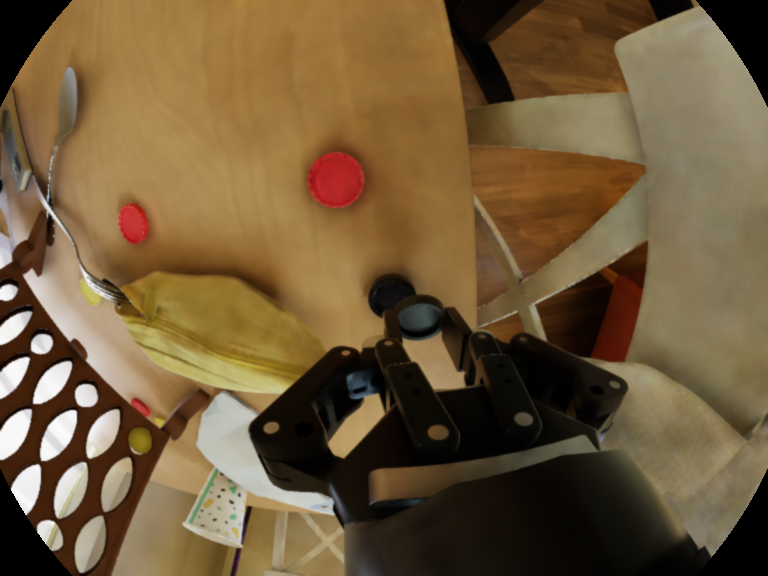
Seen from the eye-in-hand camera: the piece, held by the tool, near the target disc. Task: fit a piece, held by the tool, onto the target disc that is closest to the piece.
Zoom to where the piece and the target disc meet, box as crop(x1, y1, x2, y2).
crop(350, 220, 520, 390)
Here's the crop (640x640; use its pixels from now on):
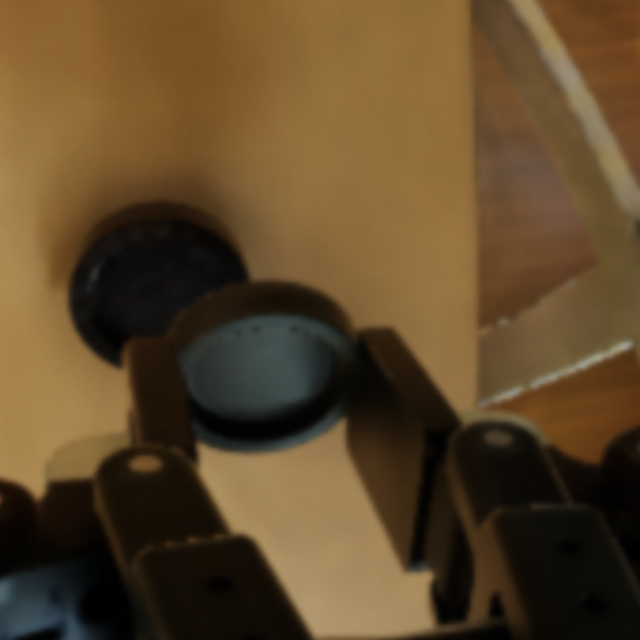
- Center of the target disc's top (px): [160, 301]
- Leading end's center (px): [258, 354]
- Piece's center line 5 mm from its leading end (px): [262, 377]
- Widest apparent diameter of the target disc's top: 184 px
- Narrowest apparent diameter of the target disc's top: 158 px
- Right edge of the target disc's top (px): [253, 289]
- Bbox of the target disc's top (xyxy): [68, 218, 252, 377]
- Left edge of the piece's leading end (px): [159, 367]
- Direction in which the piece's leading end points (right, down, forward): [-0.03, -0.63, 0.77]
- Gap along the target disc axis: 17.2 mm
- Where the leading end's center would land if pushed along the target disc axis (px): [247, 298]
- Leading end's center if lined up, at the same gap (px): [163, 357]
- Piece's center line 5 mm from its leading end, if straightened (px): [262, 372]

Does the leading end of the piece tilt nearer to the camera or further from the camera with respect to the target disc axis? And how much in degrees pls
Nearer, 11 degrees

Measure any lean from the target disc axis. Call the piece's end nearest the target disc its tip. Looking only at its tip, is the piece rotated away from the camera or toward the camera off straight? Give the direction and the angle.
Toward the camera, 11°
